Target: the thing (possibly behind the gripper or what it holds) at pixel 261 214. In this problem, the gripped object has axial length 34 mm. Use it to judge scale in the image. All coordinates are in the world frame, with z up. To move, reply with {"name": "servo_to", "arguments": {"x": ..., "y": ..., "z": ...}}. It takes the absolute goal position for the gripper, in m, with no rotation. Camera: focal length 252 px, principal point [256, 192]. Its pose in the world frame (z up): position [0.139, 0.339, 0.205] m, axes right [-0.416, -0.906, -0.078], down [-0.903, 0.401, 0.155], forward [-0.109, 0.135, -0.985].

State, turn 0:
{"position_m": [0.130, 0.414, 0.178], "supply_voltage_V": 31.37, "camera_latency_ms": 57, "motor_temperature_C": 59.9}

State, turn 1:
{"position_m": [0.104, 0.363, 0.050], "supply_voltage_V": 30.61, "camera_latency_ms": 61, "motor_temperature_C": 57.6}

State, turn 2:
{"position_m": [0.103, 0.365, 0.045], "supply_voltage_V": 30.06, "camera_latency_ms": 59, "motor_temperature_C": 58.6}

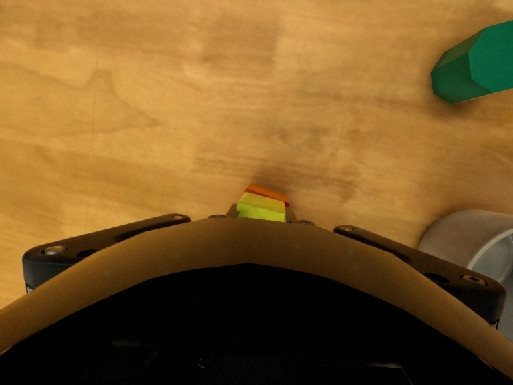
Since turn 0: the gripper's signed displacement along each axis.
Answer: [-0.027, -0.049, -0.133]
